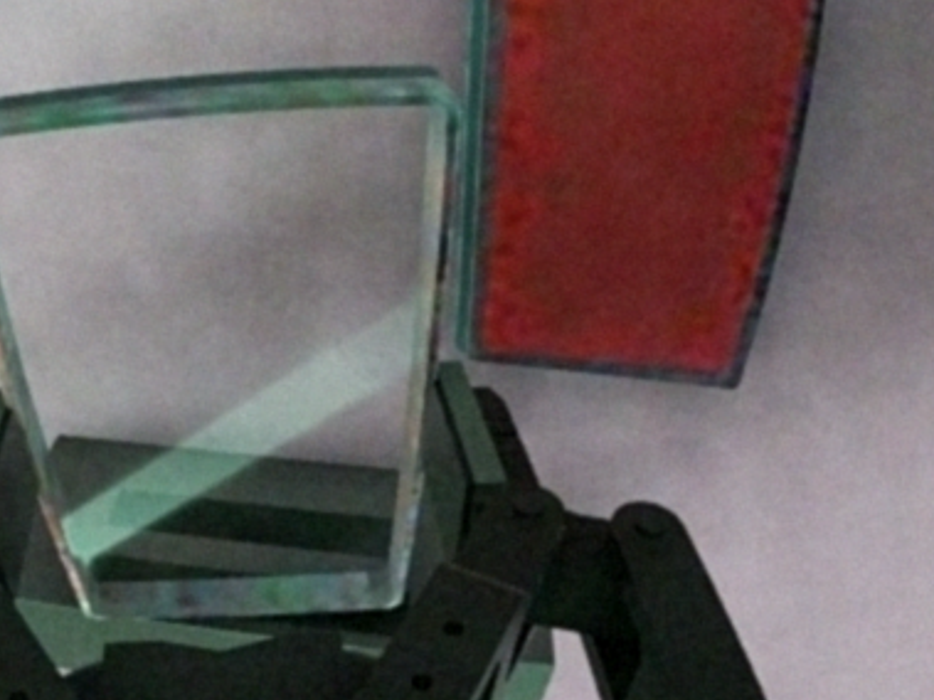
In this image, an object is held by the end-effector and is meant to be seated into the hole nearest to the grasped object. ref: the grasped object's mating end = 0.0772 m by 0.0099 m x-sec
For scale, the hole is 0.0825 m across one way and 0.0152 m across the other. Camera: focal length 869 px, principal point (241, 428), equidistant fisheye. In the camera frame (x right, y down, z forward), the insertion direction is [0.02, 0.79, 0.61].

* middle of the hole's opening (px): (242, 594)
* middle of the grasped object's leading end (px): (242, 600)
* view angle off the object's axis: 33.6 degrees
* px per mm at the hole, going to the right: 4.1
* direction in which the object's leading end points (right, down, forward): [0.02, 0.71, 0.71]
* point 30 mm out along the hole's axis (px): (240, 505)
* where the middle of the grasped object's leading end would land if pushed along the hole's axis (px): (242, 605)
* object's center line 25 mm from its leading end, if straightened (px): (239, 526)
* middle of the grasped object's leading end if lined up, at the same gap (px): (242, 589)
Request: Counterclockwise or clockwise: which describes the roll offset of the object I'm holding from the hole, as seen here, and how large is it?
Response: Counterclockwise, 12.5°.
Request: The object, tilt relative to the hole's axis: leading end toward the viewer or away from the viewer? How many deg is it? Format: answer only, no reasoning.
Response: 7.5 degrees away
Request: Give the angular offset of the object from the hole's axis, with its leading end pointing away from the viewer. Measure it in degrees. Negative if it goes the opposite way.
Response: 7.5
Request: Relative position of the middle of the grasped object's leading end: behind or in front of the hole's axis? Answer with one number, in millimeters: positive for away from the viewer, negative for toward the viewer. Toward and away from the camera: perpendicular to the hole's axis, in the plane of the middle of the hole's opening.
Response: -4
